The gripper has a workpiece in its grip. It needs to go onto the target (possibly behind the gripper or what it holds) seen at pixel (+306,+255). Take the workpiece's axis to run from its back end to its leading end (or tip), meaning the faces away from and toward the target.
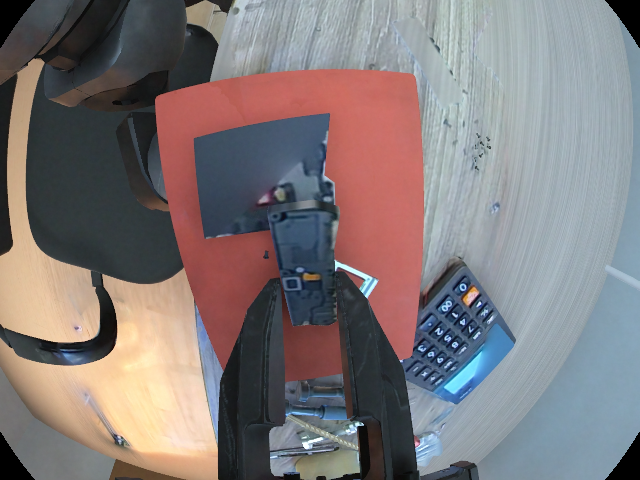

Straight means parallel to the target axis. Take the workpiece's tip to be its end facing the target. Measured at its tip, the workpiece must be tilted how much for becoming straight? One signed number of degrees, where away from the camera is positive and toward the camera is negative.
+23°

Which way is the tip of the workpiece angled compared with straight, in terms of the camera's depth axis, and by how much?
Toward the camera, 23°

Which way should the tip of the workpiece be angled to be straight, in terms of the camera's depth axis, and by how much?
Away from the camera, 23°

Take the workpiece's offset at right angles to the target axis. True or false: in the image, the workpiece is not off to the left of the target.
False

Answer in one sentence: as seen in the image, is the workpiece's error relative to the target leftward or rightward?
Its error is leftward.

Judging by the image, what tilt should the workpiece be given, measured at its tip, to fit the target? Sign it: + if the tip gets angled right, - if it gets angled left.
-9°
